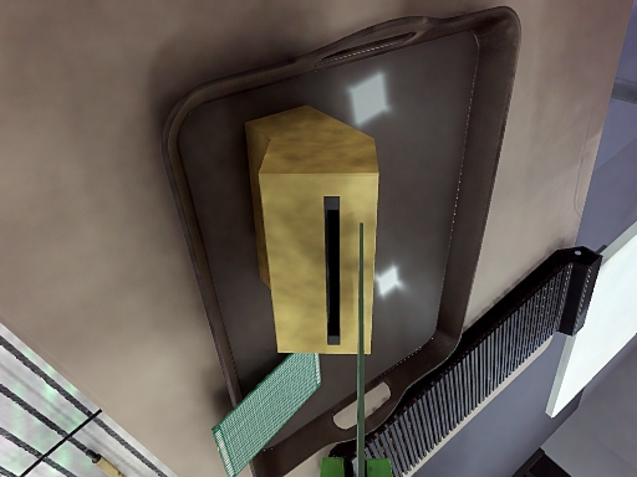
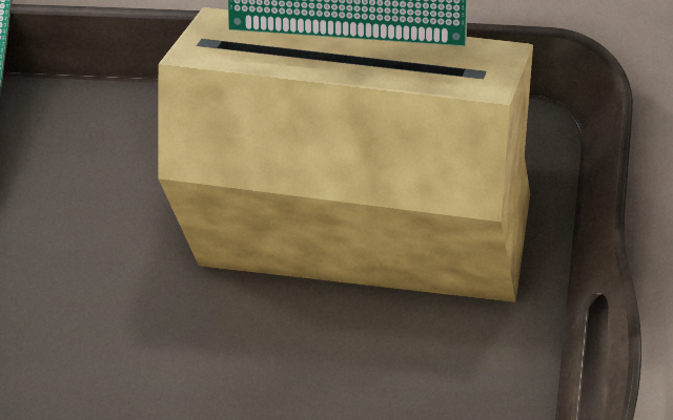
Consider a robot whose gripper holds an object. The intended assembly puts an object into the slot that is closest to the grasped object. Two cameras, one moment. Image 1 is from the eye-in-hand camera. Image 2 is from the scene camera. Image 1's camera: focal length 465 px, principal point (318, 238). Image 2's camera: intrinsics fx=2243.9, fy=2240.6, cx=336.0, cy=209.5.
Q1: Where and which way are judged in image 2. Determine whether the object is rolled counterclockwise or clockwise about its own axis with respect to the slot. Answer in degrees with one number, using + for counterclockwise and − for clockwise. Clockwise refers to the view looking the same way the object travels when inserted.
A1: 0

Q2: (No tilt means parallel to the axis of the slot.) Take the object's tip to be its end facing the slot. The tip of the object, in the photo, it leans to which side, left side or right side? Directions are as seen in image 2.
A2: right

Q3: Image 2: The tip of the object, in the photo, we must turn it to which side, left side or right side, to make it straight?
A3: left

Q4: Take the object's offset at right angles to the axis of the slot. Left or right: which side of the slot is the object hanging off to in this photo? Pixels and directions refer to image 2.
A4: right

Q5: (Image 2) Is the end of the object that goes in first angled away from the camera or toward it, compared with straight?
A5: toward

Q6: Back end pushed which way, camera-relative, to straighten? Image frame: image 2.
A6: Toward the camera.

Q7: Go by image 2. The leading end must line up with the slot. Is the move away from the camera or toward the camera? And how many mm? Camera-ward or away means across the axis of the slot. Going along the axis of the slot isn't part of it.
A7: 14.7 mm away

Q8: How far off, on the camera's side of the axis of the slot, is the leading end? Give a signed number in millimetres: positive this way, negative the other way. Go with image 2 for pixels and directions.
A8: 14.7
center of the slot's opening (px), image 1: (332, 278)
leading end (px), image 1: (360, 288)
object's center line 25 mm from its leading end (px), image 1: (360, 325)
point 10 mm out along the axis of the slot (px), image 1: (332, 290)
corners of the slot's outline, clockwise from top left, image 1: (325, 209), (338, 209), (339, 336), (328, 335)
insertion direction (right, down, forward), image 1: [0.05, -0.55, 0.83]
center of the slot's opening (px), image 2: (340, 58)
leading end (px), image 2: (346, 37)
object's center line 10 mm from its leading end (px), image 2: (346, 8)
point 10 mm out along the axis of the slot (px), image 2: (341, 31)
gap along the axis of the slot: 13.5 mm
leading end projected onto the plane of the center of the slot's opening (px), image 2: (344, 75)
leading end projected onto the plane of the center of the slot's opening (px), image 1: (359, 272)
